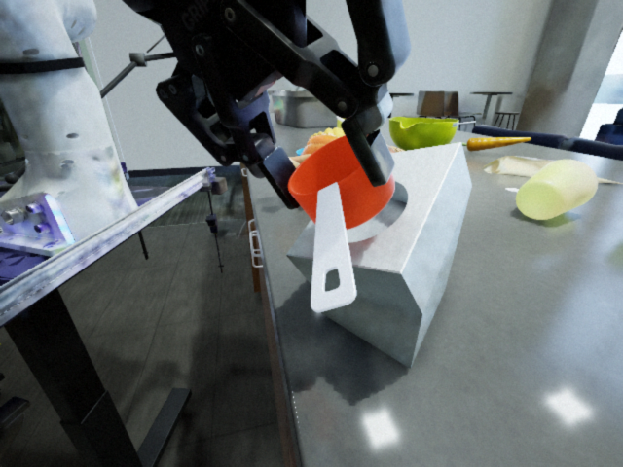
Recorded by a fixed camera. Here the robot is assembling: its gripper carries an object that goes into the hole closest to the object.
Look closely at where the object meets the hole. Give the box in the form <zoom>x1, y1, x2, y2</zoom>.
<zoom>280, 120, 450, 290</zoom>
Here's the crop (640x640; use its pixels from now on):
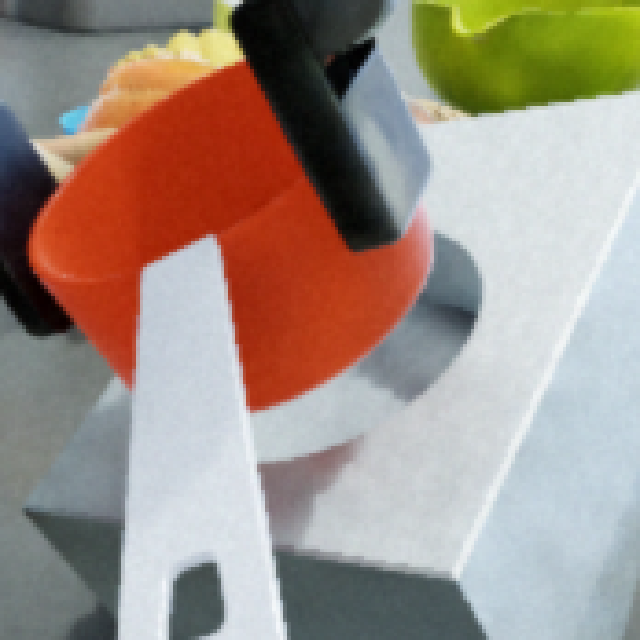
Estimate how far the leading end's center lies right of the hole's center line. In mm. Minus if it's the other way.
-3.1
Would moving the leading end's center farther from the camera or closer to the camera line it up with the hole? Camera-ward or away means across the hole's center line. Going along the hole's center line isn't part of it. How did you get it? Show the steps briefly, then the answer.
Leading end at (277, 311), hole at (311, 336)
Gap along the axis ≈ 11.6 mm
Pushed straight in, it lands at (303, 357)
Its miss has a component of 15.2 px closer to the camera
Scale that way ≈ 3.11 px/mm
Offset = 15.2 / 3.11 = 4.9 mm
=> farther
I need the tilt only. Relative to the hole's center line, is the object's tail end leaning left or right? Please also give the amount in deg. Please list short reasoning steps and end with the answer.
Leading end at (277, 311)
30 mm back along its center line: (199, 174)
If it were straight, that would be at (201, 174)
The difference has a component of 1.0 px left
At about 6.29 px/mm, that's 1.0 / 6.29 = 0.2 mm
Its tail end leans asin(0.2 / 30) = 0° that way
=> 0°
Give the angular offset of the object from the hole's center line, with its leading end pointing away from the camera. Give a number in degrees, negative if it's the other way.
-1
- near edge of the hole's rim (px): (365, 431)
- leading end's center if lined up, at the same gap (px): (286, 289)
